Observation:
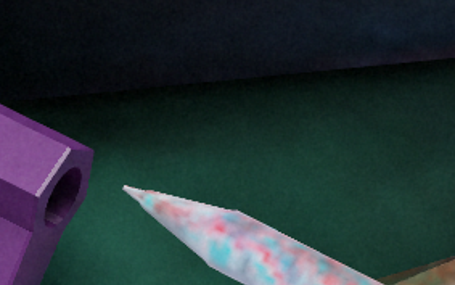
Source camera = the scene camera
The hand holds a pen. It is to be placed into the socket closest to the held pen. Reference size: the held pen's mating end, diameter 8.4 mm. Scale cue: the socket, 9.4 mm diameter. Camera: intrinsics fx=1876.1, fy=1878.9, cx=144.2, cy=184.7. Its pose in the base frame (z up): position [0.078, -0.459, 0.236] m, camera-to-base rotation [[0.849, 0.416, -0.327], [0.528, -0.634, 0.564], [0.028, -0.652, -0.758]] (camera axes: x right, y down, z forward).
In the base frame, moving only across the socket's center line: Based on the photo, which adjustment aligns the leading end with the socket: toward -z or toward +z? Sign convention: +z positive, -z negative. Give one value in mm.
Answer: -3.9

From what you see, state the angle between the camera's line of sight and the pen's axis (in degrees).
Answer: 71

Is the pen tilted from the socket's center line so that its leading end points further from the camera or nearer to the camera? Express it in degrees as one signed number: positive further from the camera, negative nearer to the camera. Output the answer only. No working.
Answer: 0

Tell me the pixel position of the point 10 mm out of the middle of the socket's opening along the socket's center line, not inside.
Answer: (123, 227)

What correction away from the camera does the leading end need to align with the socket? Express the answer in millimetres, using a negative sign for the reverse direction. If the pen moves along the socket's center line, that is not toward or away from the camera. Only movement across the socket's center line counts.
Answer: 1.2

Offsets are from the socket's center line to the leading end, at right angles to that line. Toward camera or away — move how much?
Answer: 1.2 mm away from the camera.

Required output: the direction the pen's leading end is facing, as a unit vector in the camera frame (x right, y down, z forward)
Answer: [-0.85, -0.43, 0.32]

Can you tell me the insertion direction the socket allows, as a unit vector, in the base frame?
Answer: [-1.00, 0.00, 0.00]

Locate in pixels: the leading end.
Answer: (123, 187)

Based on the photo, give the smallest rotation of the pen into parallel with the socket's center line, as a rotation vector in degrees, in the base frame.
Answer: [0, -1, 0]

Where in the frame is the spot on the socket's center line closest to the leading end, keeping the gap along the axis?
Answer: (110, 221)

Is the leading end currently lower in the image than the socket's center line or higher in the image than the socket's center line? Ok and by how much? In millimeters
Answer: 5.0 mm higher

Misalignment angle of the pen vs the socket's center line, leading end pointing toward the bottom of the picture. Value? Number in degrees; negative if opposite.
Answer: -1

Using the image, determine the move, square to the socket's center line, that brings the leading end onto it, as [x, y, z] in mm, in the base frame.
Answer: [0.0, -3.4, -3.9]

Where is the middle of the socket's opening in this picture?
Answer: (63, 197)
